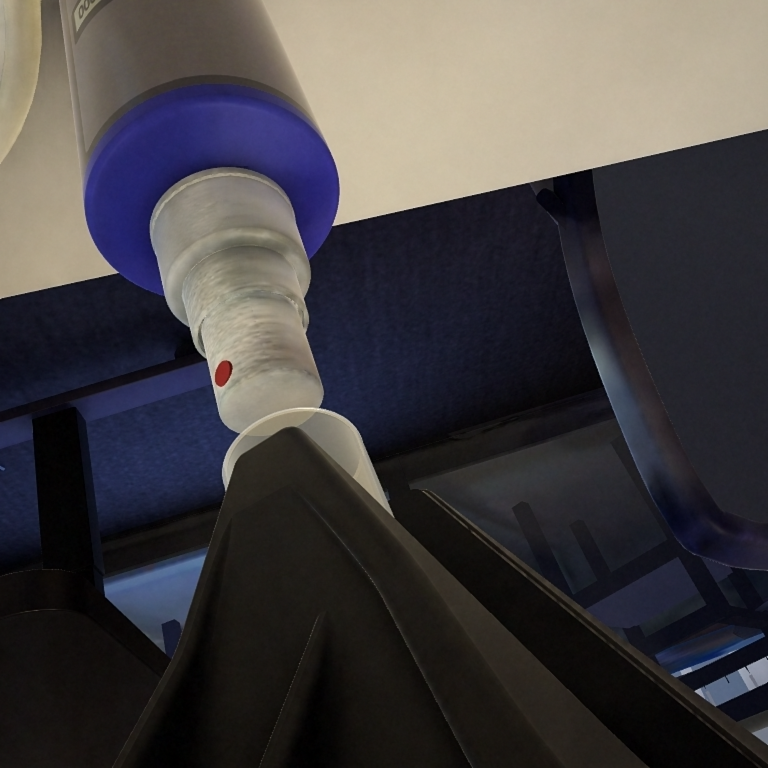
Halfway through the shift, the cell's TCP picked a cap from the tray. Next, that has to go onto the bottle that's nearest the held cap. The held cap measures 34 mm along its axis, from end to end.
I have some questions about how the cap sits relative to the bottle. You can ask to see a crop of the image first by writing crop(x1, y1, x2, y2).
crop(170, 340, 420, 590)
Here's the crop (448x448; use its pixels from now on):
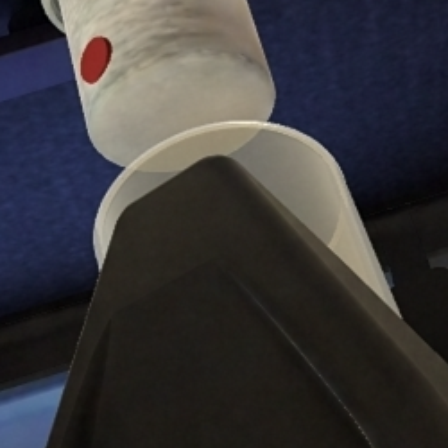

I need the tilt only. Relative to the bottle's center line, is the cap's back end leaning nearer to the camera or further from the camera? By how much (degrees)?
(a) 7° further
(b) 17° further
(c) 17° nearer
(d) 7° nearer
c

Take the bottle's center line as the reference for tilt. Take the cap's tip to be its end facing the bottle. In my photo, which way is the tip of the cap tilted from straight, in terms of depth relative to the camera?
Away from the camera
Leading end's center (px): (223, 223)
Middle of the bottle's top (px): (185, 119)
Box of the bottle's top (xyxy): [89, 57, 276, 176]
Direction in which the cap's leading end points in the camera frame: [-0.29, -0.56, 0.77]
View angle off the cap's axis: 42°
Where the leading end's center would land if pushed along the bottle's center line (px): (193, 119)
